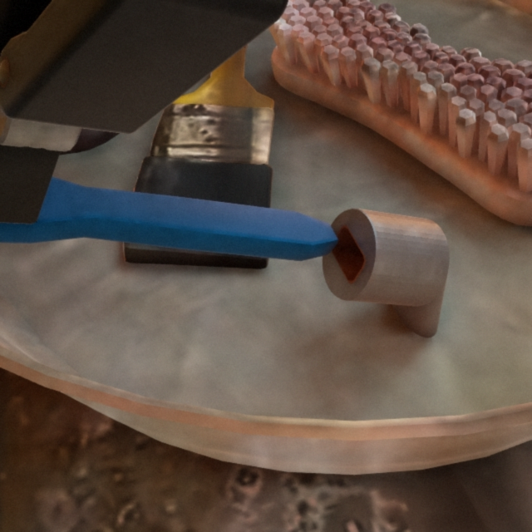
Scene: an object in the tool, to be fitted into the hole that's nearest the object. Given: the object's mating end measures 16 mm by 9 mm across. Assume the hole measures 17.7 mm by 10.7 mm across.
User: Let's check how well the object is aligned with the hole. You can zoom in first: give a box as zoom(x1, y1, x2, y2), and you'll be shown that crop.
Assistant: zoom(100, 130, 390, 420)
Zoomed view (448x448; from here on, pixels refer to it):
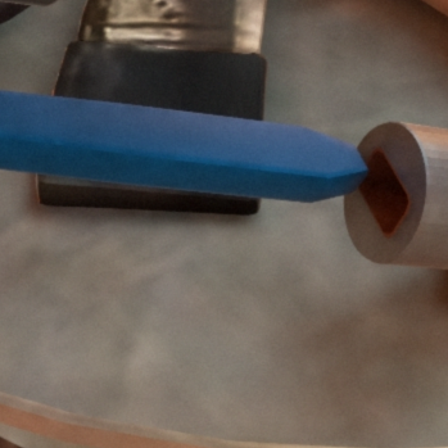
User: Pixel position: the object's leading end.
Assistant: [353, 169]
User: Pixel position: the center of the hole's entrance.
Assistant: [383, 192]
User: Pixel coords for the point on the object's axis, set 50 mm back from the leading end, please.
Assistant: [158, 147]
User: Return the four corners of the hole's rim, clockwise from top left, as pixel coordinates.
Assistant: [378, 145], [411, 202], [387, 239], [356, 182]
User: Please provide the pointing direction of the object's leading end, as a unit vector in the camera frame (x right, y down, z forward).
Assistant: [0.79, 0.07, 0.60]
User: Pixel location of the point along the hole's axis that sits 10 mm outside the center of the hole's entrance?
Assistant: [343, 187]
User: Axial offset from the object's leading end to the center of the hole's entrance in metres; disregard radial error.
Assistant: 0.0021 m
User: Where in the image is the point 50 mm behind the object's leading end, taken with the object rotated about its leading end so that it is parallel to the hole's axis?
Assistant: [143, 143]
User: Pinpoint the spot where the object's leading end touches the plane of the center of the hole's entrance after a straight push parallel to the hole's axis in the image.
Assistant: [361, 170]
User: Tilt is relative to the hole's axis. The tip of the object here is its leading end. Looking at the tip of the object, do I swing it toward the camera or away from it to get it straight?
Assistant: Toward
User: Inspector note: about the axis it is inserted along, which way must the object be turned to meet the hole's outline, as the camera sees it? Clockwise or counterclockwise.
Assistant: counterclockwise
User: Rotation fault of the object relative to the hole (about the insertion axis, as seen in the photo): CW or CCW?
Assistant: CW
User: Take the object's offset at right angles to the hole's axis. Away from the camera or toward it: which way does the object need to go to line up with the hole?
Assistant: toward
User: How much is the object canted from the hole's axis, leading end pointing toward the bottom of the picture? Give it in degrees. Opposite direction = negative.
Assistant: -1
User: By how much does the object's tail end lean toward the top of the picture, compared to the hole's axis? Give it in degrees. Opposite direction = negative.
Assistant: -1
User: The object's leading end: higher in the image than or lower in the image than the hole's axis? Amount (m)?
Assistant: Higher, 0.0040 m
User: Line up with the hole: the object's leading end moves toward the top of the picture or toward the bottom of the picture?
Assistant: Down
